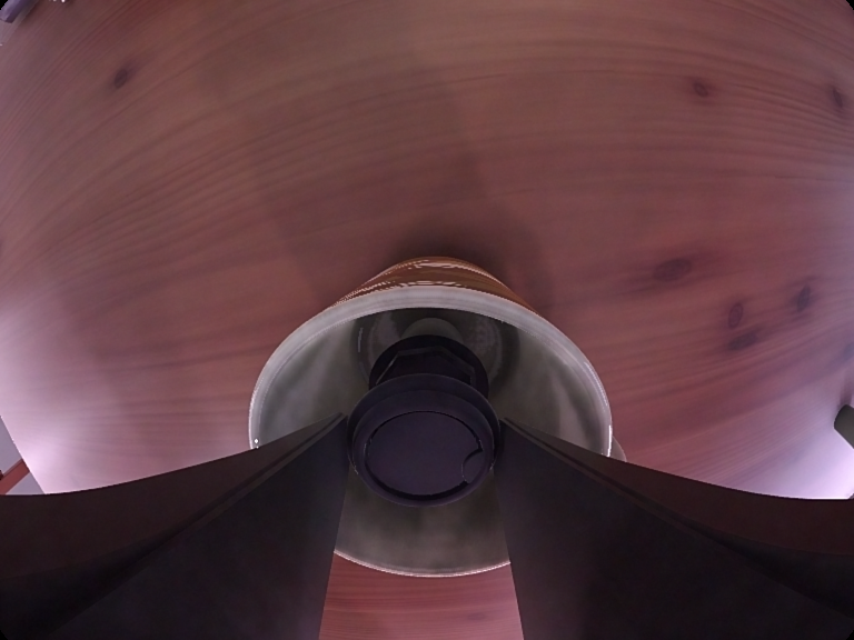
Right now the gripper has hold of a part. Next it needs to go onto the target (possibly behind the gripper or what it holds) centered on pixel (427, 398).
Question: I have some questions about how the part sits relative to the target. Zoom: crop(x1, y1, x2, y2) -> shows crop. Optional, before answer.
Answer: crop(330, 280, 590, 540)
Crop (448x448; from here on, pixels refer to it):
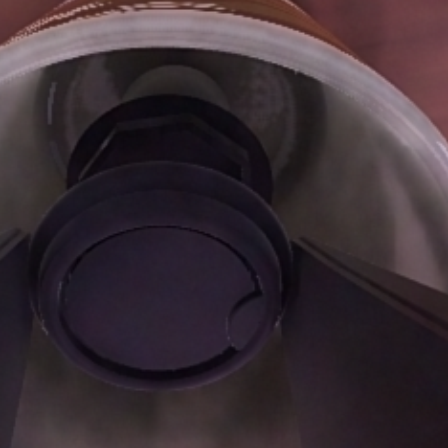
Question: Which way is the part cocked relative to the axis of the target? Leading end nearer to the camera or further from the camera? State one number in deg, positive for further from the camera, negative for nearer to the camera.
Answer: 0.0
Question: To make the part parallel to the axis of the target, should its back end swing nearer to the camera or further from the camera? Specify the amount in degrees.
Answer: 0.0°
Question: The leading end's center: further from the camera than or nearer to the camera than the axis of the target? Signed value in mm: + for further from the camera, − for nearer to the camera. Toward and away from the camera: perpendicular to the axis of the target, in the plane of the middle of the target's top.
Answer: -0.4
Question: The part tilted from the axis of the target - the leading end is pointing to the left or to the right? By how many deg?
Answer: 3.9° left
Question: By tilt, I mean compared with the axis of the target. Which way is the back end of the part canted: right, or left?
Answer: It's canted right.
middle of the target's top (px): [167, 204]
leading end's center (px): [159, 278]
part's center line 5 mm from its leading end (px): [160, 301]
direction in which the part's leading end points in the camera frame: [-0.03, -0.31, 0.95]
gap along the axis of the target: 20.8 mm
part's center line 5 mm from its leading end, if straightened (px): [157, 301]
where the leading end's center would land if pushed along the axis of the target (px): [166, 201]
